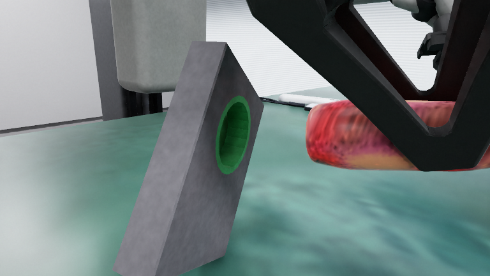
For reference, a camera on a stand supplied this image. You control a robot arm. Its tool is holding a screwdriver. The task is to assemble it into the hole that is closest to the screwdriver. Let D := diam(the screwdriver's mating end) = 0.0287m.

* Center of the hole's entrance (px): (235, 135)
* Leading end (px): (312, 133)
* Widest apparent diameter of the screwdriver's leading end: 55 px
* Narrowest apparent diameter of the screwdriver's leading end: 15 px
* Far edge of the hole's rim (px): (247, 136)
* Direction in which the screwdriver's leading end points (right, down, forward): [-0.86, -0.03, 0.52]
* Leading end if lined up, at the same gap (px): (306, 148)
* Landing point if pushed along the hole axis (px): (246, 122)

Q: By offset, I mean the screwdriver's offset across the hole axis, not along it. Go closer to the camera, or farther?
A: Closer.

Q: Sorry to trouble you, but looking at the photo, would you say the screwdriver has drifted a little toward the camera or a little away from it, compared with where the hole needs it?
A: away

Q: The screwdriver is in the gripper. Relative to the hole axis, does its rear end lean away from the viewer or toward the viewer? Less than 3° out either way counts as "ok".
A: Toward

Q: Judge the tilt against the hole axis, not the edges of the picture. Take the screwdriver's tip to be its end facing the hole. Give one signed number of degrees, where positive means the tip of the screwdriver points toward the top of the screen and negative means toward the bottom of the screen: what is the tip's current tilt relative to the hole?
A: -8

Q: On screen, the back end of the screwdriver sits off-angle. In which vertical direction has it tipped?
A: Up
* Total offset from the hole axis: 12.6 mm
